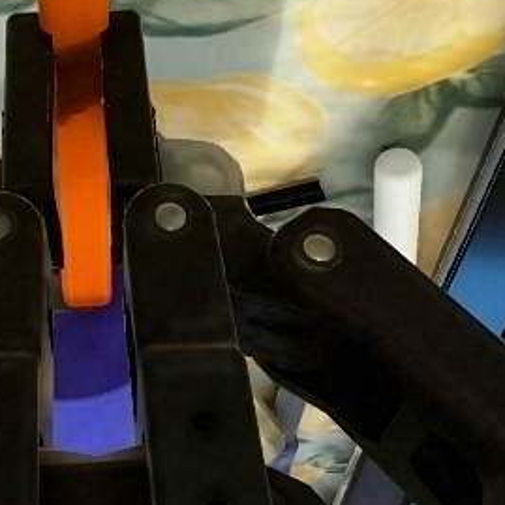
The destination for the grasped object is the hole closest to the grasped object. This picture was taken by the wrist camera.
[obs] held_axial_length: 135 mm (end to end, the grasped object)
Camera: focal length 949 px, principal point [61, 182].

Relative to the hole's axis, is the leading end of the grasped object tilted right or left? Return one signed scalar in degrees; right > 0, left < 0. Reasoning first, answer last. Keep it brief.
Leading end at [87, 297]
50 mm back along its center line: [80, 161]
If it were straight, that would be at [80, 161]
The difference has a component of 0.2 px right
At about 5.29 px/mm, that's 0.2 / 5.29 = 0.0 mm
Its back end leans asin(0.0 / 50) = 0° that way
=> 0
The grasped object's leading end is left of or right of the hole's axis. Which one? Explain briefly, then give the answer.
Leading end at [87, 297], hole at [67, 292]
Gap along the axis ≈ 0.6 mm
Pushed straight in, it lands at [87, 298]
Its miss has a component of 20.0 px right
Scale that way ≈ 4.31 px/mm
Offset = 20.0 / 4.31 = 4.6 mm
=> Right
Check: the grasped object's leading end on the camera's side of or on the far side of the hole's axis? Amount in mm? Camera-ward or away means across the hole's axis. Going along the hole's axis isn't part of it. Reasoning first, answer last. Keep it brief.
Leading end at [87, 297], hole at [67, 292]
Gap along the axis ≈ 0.6 mm
Pushed straight in, it lands at [87, 298]
Its miss has a component of 7.4 px towards the camera
Scale that way ≈ 3.73 px/mm
Offset = 7.4 / 3.73 = 2.0 mm
=> 2.0 mm to the camera's side
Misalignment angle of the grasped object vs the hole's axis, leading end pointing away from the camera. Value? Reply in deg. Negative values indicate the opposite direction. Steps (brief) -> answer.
If it were straight, the grasped object would be seen about 31° from end-on
It's seen about 31° from end-on
Its back end leans 31 - 31 = 0°
=> 0
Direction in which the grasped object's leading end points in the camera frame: [0.05, 0.61, 0.79]
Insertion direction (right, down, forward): [0.05, 0.61, 0.79]
